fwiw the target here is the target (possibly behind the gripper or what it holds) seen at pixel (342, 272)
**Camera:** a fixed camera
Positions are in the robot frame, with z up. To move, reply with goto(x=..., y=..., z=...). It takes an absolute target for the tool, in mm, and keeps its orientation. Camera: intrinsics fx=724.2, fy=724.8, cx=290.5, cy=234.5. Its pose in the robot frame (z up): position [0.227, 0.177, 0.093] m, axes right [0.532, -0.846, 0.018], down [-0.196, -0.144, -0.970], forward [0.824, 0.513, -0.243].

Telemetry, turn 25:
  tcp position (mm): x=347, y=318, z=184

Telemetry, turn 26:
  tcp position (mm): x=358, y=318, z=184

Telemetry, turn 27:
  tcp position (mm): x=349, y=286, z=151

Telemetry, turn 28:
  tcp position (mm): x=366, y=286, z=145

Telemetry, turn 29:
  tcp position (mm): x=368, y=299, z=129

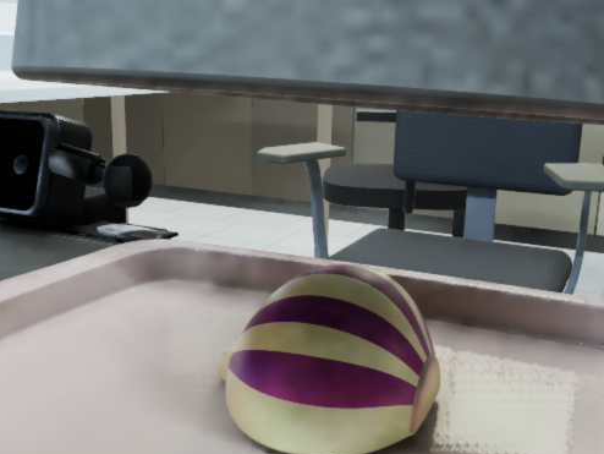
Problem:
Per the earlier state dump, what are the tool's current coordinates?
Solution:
x=368, y=299, z=129
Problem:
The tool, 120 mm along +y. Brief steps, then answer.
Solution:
Now at x=368, y=299, z=129
Move by x=0, y=120, z=0
x: 368 + 0 = 368
y: 299 + 120 = 419
z: 129 + 0 = 129
So: goto(x=368, y=419, z=129)
